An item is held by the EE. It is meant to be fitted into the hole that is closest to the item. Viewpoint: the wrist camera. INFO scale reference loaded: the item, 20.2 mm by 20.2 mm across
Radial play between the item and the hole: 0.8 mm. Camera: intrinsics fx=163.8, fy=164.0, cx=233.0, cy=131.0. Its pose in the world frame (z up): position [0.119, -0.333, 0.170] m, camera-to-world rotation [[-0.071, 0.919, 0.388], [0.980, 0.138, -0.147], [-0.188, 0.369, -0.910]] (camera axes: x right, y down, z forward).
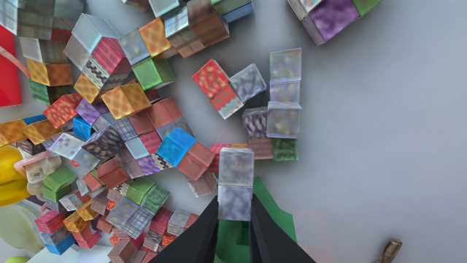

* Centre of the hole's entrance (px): [254, 230]
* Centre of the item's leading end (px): [234, 212]
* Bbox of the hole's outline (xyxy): [236, 215, 271, 248]
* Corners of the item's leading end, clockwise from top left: [219, 204], [248, 205], [251, 221], [216, 220]
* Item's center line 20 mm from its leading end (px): [235, 181]
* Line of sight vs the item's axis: 63°
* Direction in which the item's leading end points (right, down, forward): [-0.04, 1.00, 0.02]
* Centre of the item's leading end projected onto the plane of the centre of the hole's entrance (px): [237, 233]
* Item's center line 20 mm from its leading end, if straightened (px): [230, 186]
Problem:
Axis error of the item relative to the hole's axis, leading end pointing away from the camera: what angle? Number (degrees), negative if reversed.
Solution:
-20
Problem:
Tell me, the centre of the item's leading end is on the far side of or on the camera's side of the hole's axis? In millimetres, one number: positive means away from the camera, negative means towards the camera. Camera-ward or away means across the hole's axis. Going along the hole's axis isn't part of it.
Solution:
-1.0
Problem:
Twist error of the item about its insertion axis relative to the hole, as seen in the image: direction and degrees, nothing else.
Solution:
counterclockwise 10°
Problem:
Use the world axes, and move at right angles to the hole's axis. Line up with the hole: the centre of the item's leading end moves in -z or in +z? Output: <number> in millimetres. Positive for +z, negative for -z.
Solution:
-3.7
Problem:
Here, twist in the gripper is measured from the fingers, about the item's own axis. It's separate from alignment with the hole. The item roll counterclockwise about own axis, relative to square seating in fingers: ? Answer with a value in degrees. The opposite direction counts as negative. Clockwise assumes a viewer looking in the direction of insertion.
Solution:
+1
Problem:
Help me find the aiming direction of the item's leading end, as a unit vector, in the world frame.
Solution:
[0.93, 0.09, 0.36]
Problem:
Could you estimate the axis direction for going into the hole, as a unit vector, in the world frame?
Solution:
[0.98, 0.18, 0.00]
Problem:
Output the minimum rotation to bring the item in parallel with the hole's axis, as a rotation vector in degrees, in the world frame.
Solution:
[-4, 21, 5]
